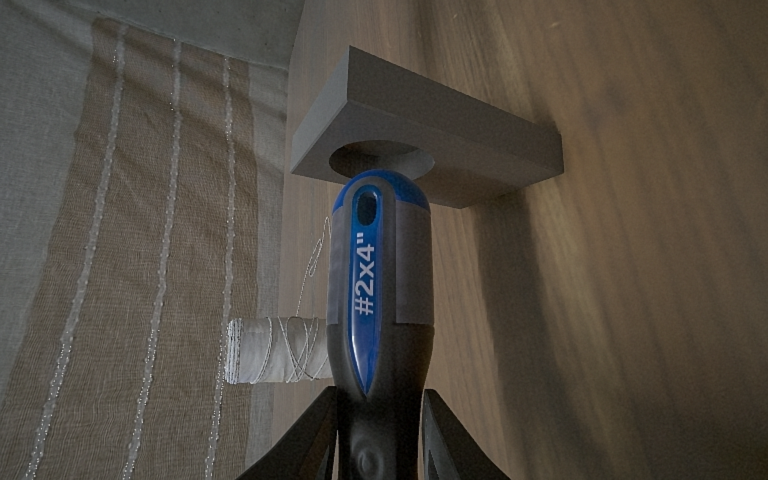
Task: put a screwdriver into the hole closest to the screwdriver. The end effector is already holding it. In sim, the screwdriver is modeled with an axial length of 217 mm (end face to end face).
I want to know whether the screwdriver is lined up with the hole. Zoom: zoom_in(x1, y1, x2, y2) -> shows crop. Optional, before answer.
zoom_in(130, 30, 580, 480)
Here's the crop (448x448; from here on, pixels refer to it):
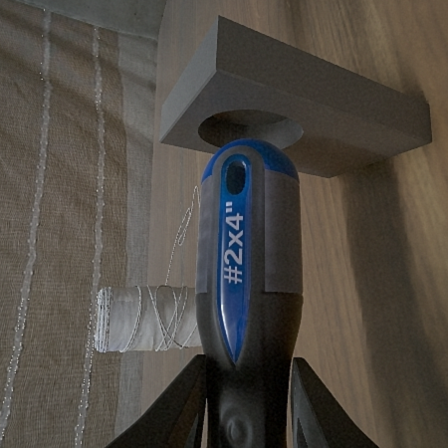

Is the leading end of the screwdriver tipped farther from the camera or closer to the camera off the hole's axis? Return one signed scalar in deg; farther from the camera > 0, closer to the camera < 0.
6.6

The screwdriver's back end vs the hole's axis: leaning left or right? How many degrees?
0.8° right

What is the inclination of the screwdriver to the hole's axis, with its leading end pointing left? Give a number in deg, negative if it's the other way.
0.8

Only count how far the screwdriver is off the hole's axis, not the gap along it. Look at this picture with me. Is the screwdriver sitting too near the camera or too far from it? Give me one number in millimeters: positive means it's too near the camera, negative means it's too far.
+2 mm

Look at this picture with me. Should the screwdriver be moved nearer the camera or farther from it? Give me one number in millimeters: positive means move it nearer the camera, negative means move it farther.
-2 mm

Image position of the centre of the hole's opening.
(250, 134)

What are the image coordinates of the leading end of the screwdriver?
(250, 146)

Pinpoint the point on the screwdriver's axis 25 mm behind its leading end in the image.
(249, 212)

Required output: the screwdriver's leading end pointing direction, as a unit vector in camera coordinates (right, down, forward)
[0.01, -0.95, 0.31]

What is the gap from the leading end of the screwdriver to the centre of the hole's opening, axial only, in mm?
5

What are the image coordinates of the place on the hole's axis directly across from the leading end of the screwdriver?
(249, 148)

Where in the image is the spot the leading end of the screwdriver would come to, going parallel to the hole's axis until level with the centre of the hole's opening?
(250, 132)
